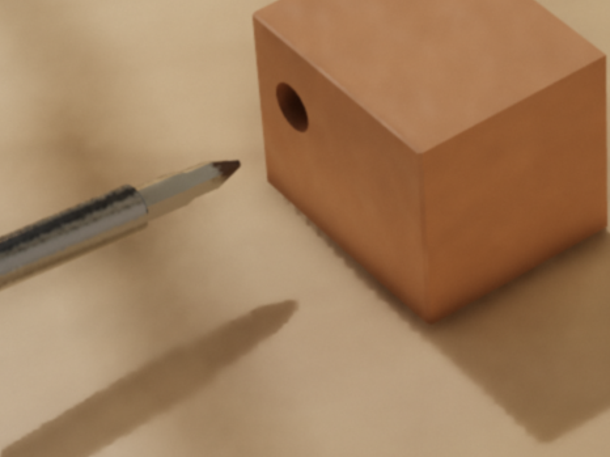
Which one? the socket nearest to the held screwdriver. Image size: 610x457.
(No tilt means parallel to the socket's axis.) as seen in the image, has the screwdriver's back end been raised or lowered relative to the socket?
it's been raised.

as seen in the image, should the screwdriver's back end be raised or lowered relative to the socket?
it should be lowered.

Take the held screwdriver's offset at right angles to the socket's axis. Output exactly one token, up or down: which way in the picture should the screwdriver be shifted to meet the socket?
up

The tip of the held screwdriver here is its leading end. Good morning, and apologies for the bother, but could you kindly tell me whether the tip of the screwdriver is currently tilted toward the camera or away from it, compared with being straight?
Away

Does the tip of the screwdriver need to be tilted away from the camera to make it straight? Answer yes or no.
no

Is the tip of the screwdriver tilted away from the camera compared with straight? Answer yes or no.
yes

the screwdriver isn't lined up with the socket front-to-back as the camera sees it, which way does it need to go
forward, toward the camera

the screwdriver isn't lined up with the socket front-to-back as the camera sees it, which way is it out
back, away from the camera
